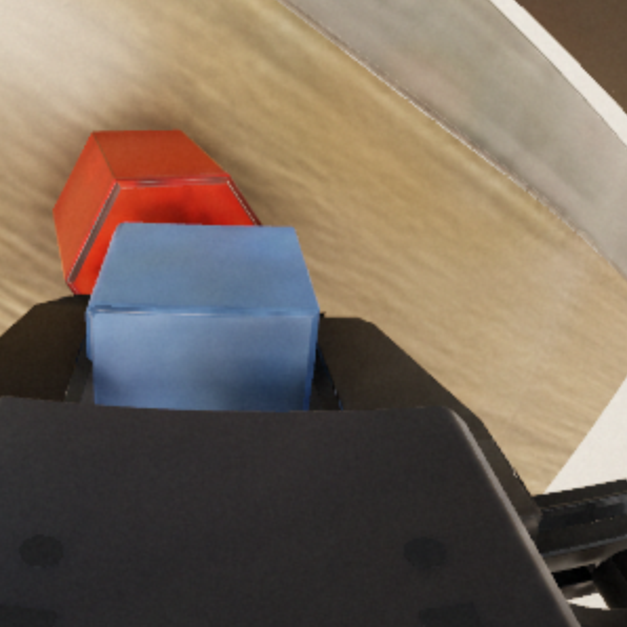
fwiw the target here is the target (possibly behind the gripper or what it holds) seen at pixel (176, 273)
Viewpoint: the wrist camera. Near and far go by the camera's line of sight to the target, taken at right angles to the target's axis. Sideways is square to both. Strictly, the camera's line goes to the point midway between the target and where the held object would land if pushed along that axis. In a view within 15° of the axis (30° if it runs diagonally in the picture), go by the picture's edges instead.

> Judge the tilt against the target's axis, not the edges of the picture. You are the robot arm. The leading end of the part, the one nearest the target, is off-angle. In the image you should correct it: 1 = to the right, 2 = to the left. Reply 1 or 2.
2
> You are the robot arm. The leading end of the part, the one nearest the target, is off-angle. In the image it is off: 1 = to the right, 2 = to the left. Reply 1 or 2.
1
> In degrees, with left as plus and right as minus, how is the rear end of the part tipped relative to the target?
+13°
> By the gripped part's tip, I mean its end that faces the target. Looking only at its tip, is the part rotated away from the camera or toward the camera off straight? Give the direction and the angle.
Away from the camera, 6°
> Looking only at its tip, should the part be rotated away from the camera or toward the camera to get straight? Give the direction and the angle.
Toward the camera, 6°
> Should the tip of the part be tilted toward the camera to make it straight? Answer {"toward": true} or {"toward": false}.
{"toward": true}
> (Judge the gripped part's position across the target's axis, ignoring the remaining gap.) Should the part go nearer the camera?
No
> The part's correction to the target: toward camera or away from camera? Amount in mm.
Away from camera, 1.5 mm.
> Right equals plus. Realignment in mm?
-0.8 mm
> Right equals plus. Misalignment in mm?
0.8 mm
